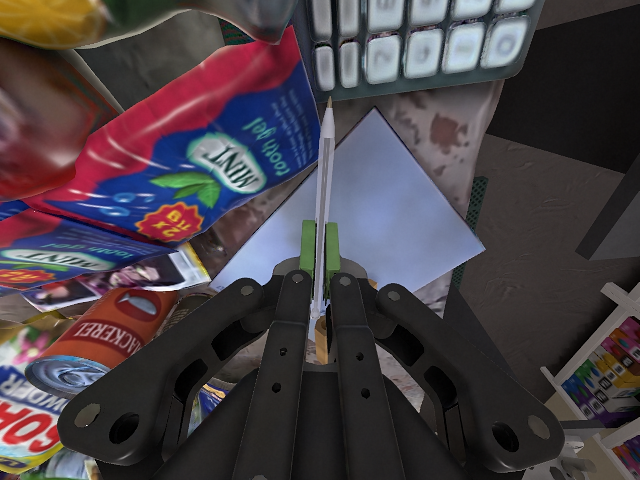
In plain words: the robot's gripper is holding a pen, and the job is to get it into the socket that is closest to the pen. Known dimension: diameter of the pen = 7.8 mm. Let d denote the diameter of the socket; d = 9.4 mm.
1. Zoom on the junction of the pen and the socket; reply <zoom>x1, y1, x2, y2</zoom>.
<zoom>260, 280, 360, 380</zoom>
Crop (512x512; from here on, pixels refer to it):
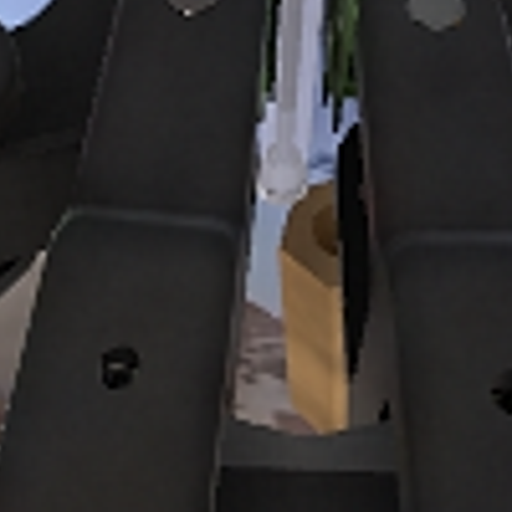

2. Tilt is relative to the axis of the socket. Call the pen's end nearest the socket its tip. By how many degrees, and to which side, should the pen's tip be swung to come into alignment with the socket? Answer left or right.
5 degrees, right

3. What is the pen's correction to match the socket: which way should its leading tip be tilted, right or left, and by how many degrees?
Right, 5 degrees

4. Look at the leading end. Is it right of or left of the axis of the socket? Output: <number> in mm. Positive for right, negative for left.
-8.9

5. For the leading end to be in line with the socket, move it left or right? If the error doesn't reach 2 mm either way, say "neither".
right

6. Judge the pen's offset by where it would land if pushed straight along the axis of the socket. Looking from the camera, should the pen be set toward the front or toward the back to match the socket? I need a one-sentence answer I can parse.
It should be set toward the front.

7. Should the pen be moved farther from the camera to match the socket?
No

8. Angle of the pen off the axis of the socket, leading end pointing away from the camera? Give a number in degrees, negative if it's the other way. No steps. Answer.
0

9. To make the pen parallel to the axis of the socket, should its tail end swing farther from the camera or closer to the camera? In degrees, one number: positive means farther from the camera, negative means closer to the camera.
0
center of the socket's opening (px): [344, 228]
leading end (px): [281, 186]
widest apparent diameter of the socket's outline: 65 px
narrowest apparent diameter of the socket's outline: 57 px
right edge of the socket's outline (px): [377, 226]
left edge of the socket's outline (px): [311, 230]
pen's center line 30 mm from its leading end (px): [291, 42]
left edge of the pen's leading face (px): [254, 186]
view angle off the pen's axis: 37°
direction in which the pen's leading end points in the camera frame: [-0.06, 0.83, 0.56]
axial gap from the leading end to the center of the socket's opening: 4.2 mm
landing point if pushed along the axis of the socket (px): [282, 204]
